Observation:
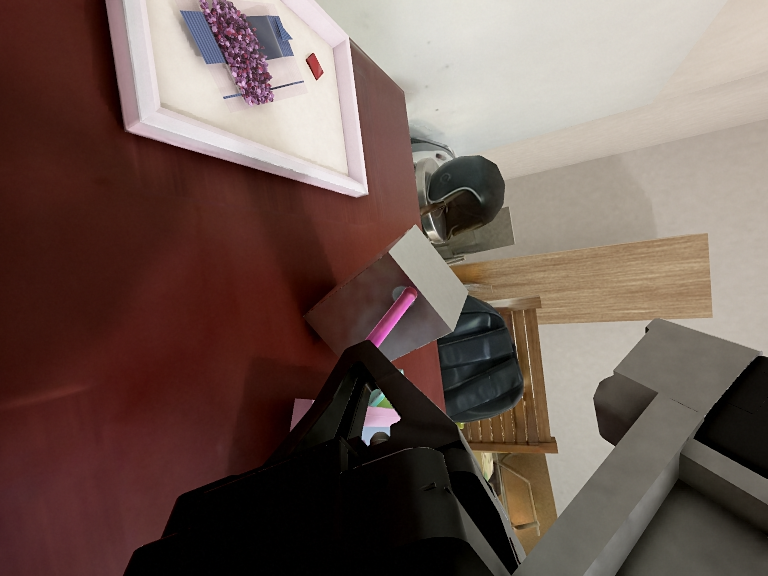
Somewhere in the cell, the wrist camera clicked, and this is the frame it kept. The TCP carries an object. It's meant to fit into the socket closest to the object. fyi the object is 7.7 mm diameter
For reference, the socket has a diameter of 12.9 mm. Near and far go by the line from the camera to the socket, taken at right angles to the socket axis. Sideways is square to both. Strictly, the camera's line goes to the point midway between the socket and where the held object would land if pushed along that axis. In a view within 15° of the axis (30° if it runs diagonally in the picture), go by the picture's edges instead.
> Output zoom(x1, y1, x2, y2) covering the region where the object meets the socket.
zoom(360, 250, 460, 350)
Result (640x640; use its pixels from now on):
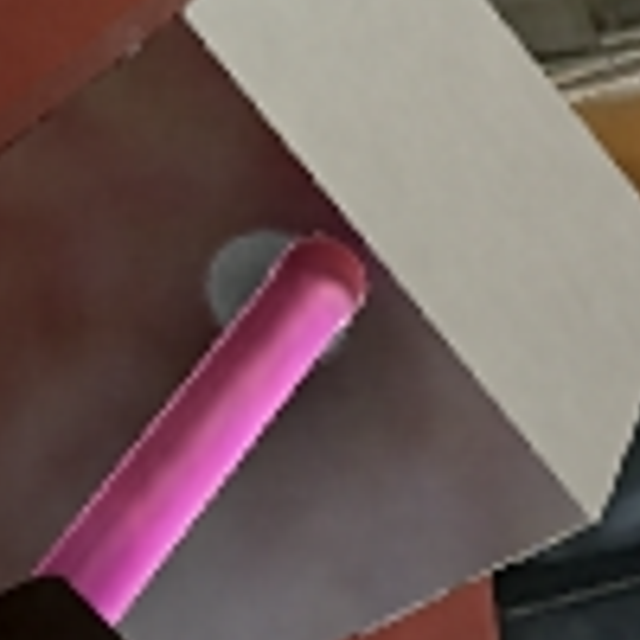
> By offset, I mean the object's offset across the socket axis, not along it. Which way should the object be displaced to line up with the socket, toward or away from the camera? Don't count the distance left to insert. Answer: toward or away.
away
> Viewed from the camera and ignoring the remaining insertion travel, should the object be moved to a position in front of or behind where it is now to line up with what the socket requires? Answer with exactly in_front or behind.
behind
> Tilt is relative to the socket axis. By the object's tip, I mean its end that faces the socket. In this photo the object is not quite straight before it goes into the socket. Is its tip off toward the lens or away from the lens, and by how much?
Toward the lens, 22°
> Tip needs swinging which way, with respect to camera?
Away from the camera.
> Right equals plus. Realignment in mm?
-2 mm
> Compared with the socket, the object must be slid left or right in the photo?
Left
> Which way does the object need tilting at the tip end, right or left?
Left
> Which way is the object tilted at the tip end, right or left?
Right
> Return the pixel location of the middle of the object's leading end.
(334, 262)
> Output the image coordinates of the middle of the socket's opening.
(277, 299)
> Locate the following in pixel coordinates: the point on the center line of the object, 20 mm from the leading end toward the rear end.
(206, 427)
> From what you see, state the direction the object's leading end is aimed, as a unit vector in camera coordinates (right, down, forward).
[0.55, -0.65, 0.52]
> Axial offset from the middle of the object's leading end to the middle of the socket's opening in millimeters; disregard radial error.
1 mm
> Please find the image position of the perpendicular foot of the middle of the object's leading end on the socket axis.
(272, 306)
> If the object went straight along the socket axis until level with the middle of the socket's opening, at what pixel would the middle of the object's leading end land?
(339, 255)
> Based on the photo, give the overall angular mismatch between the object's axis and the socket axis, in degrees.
23
